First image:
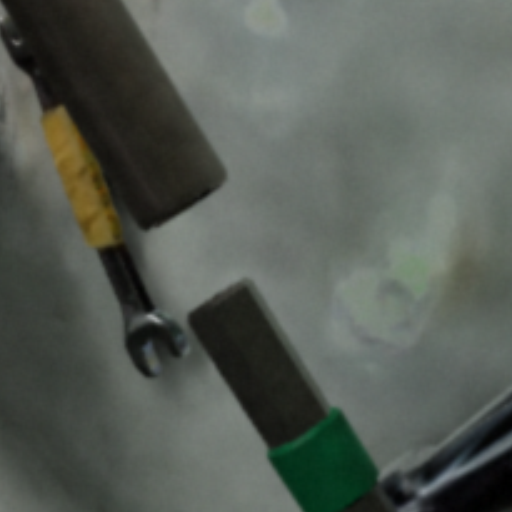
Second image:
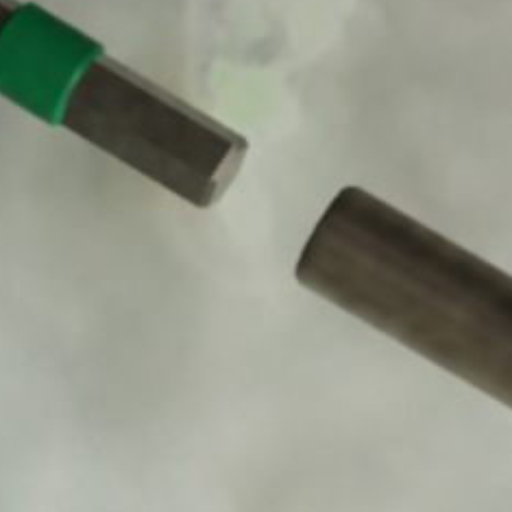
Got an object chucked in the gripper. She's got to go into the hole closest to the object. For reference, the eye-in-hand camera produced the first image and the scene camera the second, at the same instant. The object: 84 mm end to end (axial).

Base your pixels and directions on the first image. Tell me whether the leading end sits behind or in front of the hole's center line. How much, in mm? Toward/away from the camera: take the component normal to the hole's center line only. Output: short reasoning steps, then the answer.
The first image: leading end at (216, 295), hole at (187, 205)
The second image: leading end at (228, 176), hole at (322, 232)
Let g be the gap along the axis, d the offset away from the first image's camera, and s the offset to the right in the first image
s ≈ -2.7 mm
In the first image it looks 10.5 mm out along the axis: 1.0 g + 0.06 d = 10.5
In the second image it looks -0.1 mm across the axis (down is positive): -0.48 d + 0.88 s = -0.1
Solving: g = 10.8 mm, d = -4.7 mm
So: in front, 4.7 mm
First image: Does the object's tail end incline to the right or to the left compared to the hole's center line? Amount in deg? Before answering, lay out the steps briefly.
Leading end at (216, 295)
20 mm back along its center line: (307, 438)
If it were straight, that would be at (309, 437)
The difference has a component of 2.7 px to the left
At about 8.48 px/mm, that's 2.7 / 8.48 = 0.3 mm
Its tail end leans asin(0.3 / 20) = 1° that way, so its leading end points to the right
So: left, 1 degree
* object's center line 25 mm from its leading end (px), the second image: (31, 57)
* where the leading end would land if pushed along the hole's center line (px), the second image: (315, 227)
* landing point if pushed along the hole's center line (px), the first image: (166, 216)
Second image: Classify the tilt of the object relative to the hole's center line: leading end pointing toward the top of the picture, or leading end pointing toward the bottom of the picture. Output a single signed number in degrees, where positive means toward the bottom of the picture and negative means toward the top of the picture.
+1
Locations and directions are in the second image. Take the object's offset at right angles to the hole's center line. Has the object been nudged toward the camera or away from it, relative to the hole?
Toward it
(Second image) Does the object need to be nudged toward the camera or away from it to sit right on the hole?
Away from it
